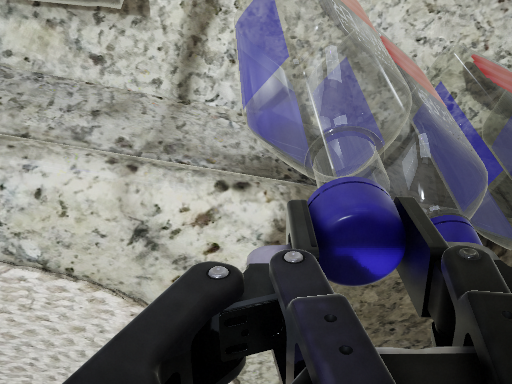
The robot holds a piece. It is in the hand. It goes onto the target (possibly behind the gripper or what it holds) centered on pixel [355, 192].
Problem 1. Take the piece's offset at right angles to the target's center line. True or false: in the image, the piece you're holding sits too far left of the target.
True

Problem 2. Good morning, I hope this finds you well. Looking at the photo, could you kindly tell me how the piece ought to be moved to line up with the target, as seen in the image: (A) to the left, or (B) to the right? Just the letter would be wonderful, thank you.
B

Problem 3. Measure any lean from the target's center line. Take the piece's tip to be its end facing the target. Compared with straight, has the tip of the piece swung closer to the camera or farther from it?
farther

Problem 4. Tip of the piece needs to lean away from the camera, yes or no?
No

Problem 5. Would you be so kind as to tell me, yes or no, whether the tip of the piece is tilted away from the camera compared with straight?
Yes

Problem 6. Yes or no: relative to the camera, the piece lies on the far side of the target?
No

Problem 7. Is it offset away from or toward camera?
Toward

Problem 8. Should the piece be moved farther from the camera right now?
Yes
